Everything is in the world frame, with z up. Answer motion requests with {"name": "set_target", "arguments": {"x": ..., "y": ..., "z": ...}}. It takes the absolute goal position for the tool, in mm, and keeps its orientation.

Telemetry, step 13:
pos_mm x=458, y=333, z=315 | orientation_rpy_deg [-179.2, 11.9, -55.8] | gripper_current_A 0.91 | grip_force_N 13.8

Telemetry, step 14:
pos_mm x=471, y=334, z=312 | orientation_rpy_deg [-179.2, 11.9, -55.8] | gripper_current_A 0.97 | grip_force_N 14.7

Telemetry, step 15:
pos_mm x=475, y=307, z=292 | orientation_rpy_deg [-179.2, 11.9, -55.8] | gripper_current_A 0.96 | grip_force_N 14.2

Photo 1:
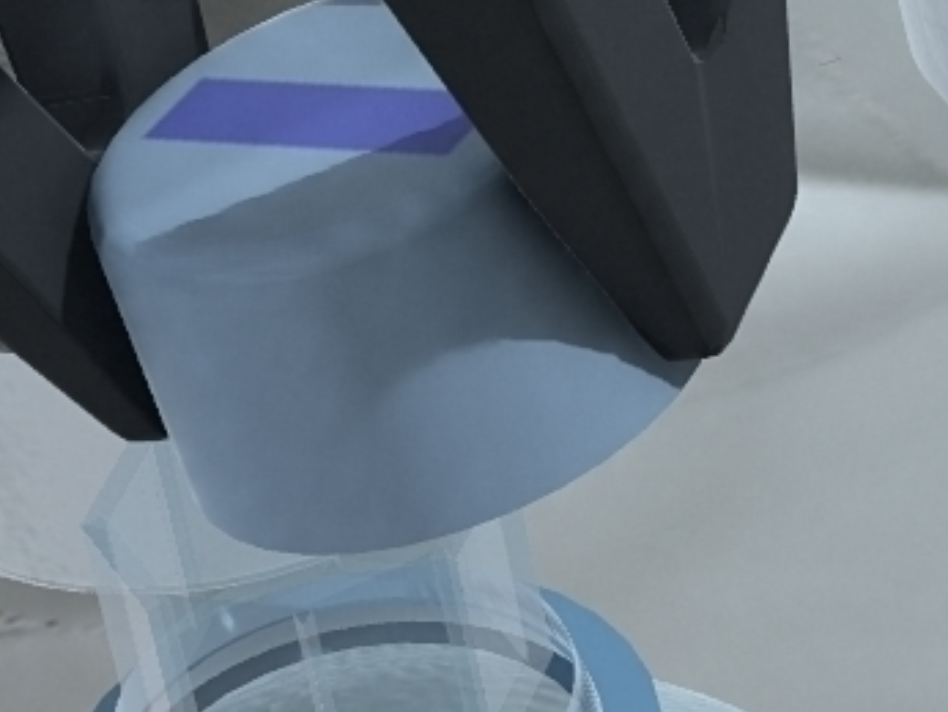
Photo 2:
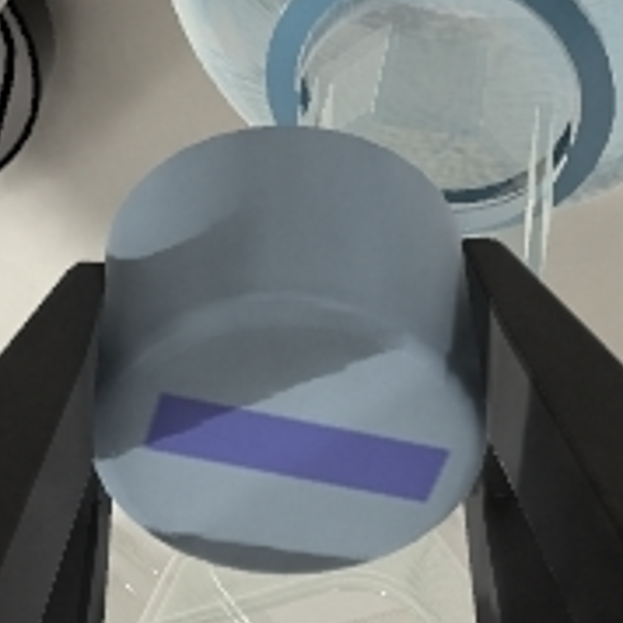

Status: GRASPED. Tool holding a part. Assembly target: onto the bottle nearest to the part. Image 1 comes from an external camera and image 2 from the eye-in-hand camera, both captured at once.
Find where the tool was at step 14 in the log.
x=471, y=334, z=312
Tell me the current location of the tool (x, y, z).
x=475, y=307, z=292
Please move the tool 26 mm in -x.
{"name": "set_target", "arguments": {"x": 449, "y": 307, "z": 292}}
